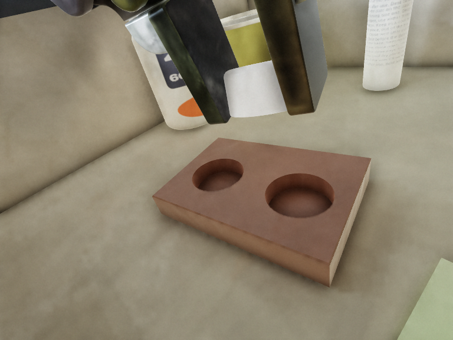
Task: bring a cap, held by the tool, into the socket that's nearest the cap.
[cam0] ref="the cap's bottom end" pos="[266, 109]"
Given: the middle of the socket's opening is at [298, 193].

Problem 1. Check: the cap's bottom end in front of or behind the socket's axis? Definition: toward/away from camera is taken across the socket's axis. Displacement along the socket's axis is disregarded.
behind
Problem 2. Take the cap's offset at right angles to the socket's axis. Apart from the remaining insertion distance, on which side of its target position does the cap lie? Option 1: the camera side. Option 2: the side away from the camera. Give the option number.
2
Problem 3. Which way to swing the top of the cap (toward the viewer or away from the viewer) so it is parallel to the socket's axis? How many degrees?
toward, 15°
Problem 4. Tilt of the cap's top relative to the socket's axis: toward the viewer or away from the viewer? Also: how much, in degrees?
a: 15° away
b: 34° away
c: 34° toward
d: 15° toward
a
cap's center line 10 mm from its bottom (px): [262, 77]
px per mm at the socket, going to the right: 2.6
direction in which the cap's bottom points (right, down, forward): [0.18, 0.92, 0.34]
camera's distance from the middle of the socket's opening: 10.2 cm
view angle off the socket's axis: 47°
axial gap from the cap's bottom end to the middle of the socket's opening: 35.5 mm
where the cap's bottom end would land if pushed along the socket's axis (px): [278, 189]
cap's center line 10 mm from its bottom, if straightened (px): [261, 78]
